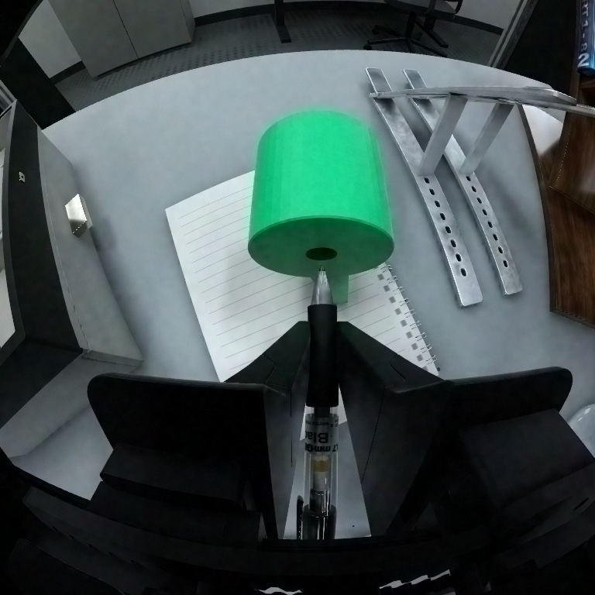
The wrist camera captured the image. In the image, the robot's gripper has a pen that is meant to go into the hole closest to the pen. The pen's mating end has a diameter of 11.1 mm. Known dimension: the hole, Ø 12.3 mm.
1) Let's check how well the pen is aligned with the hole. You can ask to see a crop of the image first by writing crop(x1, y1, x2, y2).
crop(250, 230, 410, 390)
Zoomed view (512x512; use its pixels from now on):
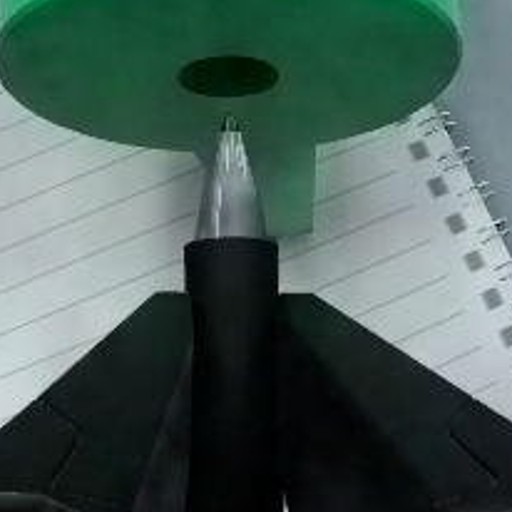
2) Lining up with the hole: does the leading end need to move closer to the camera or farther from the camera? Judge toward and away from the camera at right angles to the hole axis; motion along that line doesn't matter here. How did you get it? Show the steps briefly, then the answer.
Leading end at (229, 112), hole at (227, 77)
Gap along the axis ≈ 2.7 mm
Pushed straight in, it lands at (229, 92)
Its miss has a component of 14.8 px farther from the camera
Scale that way ≈ 3.25 px/mm
Offset = 14.8 / 3.25 = 4.6 mm
Answer: Closer
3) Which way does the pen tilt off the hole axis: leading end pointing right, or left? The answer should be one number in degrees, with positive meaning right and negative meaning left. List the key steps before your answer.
Leading end at (229, 112)
30 mm back along its center line: (231, 360)
If it were straight, that would be at (232, 359)
The difference has a component of 0.9 px left
At about 8.75 px/mm, that's 0.9 / 8.75 = 0.1 mm
Its rear end leans asin(0.1 / 30) = 0° that way
Answer: 0
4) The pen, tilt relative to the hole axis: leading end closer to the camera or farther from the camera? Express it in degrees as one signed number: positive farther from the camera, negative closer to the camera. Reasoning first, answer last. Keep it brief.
If it were straight, the pen would be seen about 69° from end-on
It's seen about 69° from end-on
Its rear end leans 69 - 69 = 0°
Answer: 0
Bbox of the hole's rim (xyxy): [176, 56, 279, 97]
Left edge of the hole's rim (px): (176, 78)
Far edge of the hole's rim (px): (228, 97)
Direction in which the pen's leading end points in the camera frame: [0.01, -0.97, 0.25]
